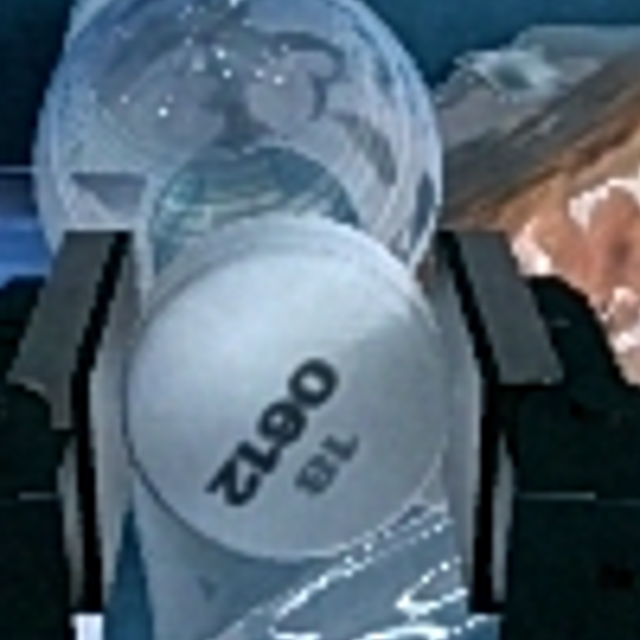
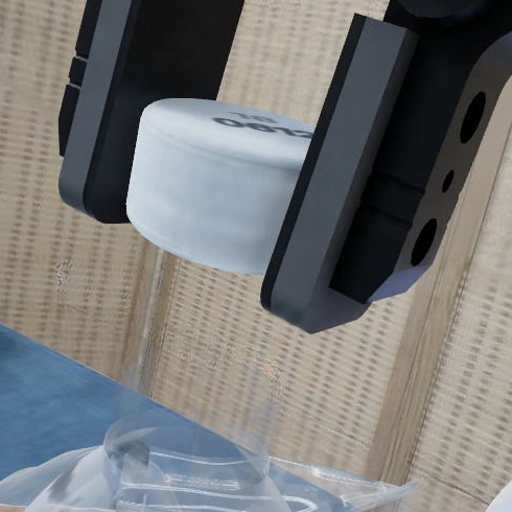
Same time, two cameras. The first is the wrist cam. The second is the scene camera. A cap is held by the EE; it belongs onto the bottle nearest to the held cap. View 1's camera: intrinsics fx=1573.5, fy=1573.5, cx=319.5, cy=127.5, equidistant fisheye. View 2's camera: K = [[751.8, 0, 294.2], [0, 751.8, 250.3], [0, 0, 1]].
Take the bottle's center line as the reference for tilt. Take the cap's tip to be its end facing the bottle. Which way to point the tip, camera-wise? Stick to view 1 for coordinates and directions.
Toward the camera.
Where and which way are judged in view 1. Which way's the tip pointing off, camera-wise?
Away from the camera.
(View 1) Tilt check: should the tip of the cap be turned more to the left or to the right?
left
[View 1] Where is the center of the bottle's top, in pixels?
(264, 283)
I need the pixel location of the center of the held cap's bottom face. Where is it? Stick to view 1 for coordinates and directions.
(285, 359)
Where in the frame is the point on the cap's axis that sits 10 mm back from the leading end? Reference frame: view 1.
(285, 391)
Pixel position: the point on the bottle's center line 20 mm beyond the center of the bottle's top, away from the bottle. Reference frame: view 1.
(280, 350)
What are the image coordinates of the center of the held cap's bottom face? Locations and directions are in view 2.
(230, 232)
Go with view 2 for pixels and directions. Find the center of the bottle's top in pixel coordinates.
(203, 376)
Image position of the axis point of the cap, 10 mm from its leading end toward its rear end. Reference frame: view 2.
(245, 168)
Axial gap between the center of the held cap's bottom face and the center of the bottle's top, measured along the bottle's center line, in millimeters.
23.1 mm
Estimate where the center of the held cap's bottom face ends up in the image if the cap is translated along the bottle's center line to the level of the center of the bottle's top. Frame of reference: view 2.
(201, 377)
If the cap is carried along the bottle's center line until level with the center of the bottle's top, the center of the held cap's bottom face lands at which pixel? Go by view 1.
(265, 280)
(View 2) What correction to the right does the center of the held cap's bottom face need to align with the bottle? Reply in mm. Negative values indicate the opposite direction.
0.3
